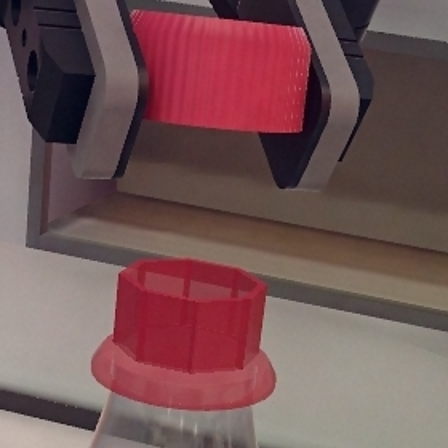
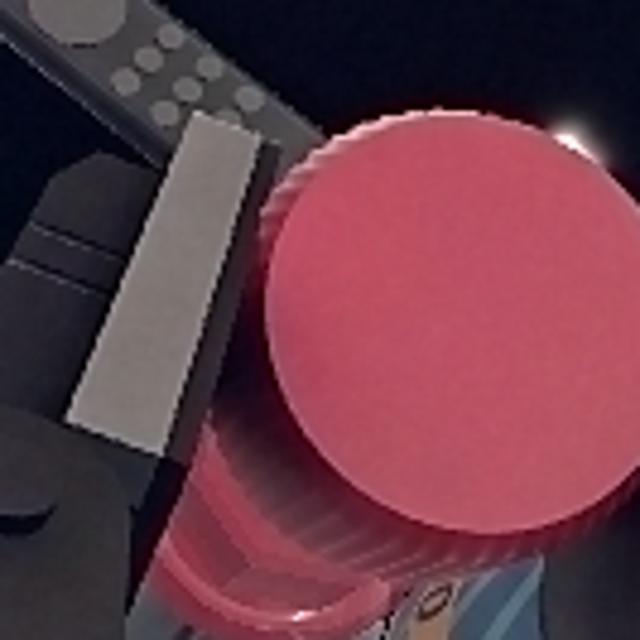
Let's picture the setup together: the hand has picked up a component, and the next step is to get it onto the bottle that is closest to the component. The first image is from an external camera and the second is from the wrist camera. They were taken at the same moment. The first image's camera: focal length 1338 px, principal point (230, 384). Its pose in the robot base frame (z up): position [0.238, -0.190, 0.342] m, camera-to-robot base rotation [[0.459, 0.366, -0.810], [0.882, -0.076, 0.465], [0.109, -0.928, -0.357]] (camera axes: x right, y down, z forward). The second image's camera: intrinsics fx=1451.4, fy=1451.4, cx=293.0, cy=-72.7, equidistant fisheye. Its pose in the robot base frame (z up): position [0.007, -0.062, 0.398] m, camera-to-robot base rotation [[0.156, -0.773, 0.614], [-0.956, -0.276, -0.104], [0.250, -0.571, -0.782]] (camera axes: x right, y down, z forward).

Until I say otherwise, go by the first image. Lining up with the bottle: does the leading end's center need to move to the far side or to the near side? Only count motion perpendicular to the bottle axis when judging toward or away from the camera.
near side
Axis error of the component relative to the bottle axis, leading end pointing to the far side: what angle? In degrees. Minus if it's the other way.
-6.2
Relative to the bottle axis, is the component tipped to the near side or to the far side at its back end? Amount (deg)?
6.2° to the far side
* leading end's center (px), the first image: (208, 120)
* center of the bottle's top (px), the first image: (193, 279)
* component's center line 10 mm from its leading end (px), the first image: (214, 57)
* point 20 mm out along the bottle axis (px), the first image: (205, 161)
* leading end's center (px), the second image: (413, 374)
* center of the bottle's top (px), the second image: (325, 451)
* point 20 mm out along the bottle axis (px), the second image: (396, 382)
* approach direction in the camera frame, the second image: [-0.25, 0.57, 0.78]
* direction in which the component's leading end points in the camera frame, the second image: [-0.19, 0.50, 0.84]
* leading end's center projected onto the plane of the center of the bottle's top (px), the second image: (316, 466)
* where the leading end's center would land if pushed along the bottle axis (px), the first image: (192, 276)
